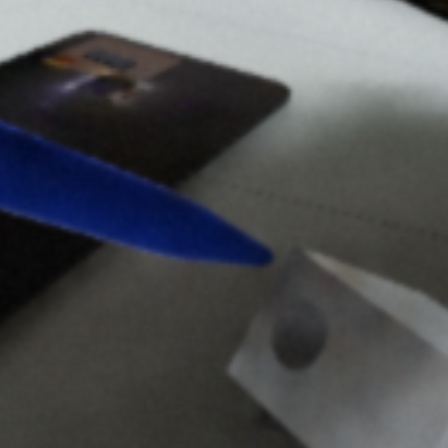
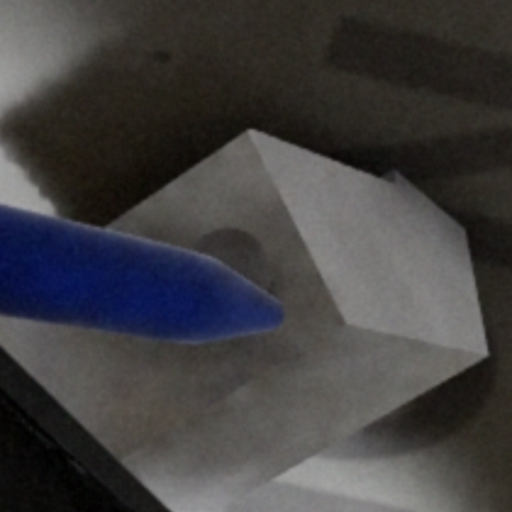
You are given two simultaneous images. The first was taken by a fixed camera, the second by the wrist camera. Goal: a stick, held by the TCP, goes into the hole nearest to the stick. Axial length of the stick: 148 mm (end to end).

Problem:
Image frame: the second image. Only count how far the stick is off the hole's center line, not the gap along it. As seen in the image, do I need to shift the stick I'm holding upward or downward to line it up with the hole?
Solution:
upward

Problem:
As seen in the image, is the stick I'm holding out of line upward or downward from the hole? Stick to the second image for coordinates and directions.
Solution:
downward

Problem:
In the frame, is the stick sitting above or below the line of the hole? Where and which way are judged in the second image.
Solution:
Below

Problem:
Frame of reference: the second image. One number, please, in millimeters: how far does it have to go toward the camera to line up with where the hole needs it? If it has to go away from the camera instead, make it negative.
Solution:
-7.6 mm
